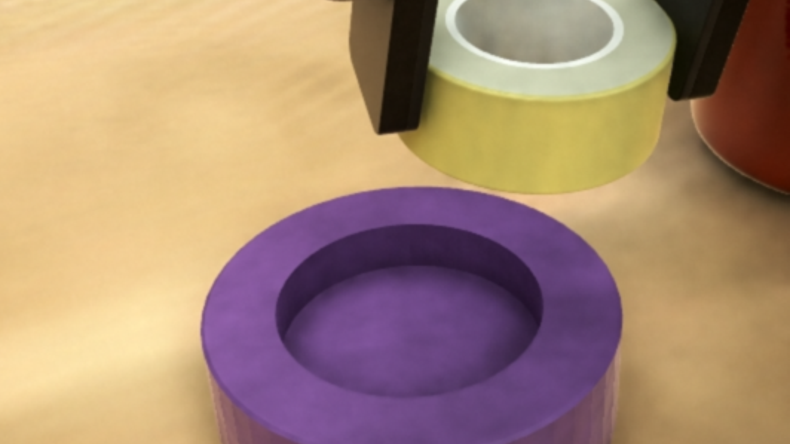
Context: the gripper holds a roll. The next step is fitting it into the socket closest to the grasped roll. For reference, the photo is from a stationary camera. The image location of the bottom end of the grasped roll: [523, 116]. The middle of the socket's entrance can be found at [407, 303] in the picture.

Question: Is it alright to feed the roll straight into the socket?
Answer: Not yet. Tilt the roll's top 5° left, pivoting on its lower end. Shift the roll 21.6 mm left. Then slide it straight in.
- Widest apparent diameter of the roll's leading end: 269 px
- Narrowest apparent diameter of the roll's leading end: 147 px
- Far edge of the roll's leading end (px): [516, 47]
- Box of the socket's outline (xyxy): [275, 224, 542, 397]
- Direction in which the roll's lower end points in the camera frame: [0.01, 0.80, 0.61]
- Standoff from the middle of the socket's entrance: 41.8 mm
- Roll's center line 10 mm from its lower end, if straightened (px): [523, 64]
